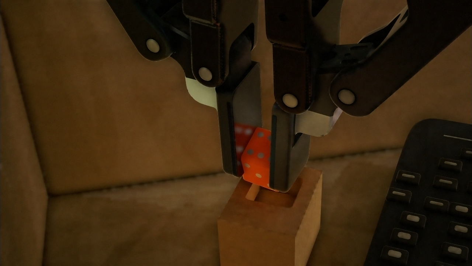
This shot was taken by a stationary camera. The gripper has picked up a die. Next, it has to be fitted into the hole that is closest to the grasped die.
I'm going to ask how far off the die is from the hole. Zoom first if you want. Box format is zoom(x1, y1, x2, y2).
zoom(210, 100, 330, 220)
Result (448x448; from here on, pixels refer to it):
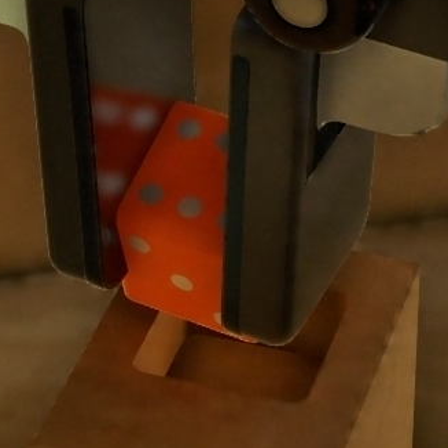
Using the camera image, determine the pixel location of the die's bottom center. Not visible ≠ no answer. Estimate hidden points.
[223, 266]
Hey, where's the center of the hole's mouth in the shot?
[242, 330]
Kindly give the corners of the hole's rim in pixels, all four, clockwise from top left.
[185, 261], [353, 293], [304, 406], [128, 369]
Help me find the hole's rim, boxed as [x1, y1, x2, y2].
[128, 261, 353, 406]
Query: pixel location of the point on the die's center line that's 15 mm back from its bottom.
[209, 176]
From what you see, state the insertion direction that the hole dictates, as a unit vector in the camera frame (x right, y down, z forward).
[0.04, 0.82, 0.57]
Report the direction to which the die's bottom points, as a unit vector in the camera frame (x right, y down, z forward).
[0.13, 0.61, 0.78]
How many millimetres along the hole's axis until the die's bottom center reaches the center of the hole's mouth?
4.1 mm
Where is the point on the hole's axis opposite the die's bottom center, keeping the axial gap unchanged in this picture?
[242, 297]
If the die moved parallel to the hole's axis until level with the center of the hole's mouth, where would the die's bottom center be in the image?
[223, 299]
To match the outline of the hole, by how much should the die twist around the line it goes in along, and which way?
Anticlockwise, 8°.
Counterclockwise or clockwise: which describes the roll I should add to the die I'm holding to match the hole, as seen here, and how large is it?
Counterclockwise, 8°.
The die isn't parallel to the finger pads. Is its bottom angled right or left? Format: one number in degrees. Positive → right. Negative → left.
0
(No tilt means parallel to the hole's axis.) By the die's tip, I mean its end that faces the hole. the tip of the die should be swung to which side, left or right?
left
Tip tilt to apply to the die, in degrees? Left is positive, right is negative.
+4°
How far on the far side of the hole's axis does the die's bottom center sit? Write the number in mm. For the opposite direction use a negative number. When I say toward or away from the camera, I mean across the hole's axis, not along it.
4.9
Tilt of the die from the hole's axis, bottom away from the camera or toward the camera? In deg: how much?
away, 17°
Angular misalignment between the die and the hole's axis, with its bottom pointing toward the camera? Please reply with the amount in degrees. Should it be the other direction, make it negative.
-17
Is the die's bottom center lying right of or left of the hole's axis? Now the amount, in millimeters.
left, 1.9 mm
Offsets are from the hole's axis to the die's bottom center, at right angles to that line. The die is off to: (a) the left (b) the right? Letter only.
a
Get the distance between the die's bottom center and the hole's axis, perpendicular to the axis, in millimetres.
5.3 mm
